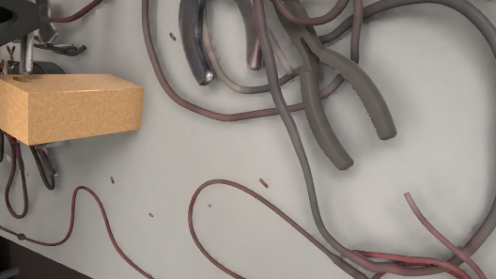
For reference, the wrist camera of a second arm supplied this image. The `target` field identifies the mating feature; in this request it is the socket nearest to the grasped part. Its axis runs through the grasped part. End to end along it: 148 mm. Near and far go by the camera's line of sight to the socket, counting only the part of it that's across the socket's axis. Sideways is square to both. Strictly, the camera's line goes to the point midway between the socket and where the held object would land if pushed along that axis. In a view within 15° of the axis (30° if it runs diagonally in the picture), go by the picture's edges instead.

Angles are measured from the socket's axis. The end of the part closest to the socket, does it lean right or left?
It leans left.
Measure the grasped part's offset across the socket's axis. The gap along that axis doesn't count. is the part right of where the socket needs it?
yes
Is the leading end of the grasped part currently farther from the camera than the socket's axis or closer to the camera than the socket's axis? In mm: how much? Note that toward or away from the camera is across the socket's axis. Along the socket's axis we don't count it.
Can't tell exactly from this view: probably between 5 mm closer and 6 mm farther. I'd look again from closer, or from another side.
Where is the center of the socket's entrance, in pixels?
[22, 79]
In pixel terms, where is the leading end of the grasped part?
[25, 75]
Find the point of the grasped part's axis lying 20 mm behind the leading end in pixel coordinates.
[26, 44]
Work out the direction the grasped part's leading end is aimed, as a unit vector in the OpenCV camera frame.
[-0.24, 0.93, 0.29]
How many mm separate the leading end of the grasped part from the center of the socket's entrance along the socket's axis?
2 mm
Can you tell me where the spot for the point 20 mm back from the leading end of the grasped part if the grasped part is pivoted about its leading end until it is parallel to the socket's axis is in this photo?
[25, 44]
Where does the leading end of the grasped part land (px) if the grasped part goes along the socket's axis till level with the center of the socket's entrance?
[25, 78]
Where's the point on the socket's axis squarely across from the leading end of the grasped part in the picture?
[22, 76]
